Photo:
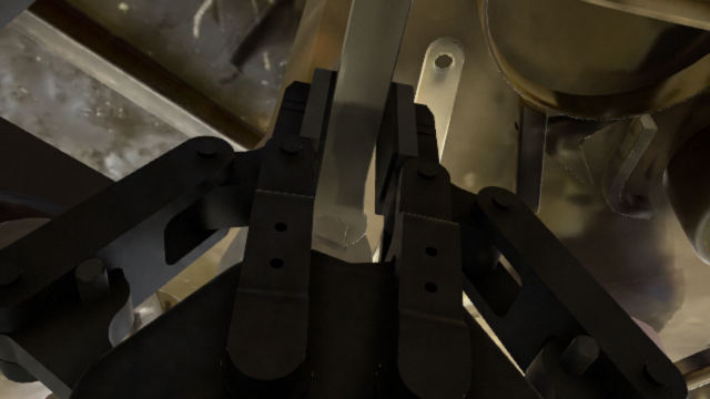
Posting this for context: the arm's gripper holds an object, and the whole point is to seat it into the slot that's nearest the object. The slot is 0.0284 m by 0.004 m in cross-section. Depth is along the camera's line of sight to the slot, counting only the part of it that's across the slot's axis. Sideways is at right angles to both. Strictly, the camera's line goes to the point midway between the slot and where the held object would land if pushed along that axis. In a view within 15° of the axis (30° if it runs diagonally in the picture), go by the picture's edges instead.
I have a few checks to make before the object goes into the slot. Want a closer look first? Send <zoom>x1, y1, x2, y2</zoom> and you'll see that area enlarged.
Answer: <zoom>150, 10, 510, 370</zoom>
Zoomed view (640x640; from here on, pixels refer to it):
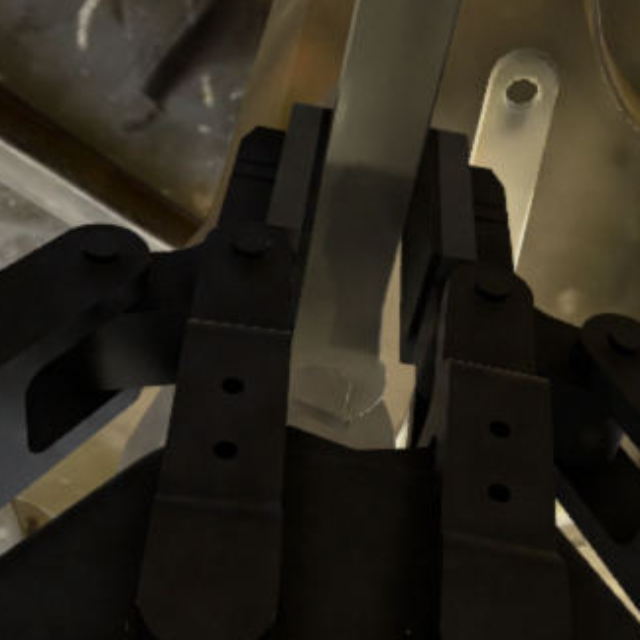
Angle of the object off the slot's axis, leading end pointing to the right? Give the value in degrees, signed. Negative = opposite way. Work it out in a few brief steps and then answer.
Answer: Leading end at (313, 409)
50 mm back along its center line: (353, 236)
If it were straight, that would be at (438, 253)
The difference has a component of 76.5 px to the left
At about 5.42 px/mm, that's 76.5 / 5.42 = 14.1 mm
Its rear end leans asin(14.1 / 50) = 16° that way, so its leading end points to the right
So: 16
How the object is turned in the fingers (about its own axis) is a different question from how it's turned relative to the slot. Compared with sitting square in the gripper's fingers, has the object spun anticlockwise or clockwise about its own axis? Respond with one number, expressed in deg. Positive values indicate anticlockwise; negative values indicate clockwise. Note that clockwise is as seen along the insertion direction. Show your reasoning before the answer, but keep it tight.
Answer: Across its leading end, its midline runs from (270, 402) to (356, 417)
Square in the fingers, that would run from (270, 402) to (356, 416)
So it's rolled about 1° clockwise
So: -1
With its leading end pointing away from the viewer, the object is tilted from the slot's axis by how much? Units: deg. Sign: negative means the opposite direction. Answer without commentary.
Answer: 11
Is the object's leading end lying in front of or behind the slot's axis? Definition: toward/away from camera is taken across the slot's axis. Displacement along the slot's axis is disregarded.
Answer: in front
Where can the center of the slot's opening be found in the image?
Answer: (294, 404)
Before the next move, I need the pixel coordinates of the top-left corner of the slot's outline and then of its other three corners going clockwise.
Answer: (237, 374), (349, 420), (349, 433), (235, 387)
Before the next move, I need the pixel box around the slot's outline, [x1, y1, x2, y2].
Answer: [235, 374, 349, 433]
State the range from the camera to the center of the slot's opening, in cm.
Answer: 22.6 cm
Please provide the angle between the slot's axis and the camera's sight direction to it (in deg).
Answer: 48°
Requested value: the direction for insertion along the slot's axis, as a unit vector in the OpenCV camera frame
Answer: [-0.50, 0.63, 0.59]
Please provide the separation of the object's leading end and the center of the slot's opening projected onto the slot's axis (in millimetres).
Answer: 5.6 mm
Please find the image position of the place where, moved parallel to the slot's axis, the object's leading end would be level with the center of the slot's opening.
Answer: (301, 424)
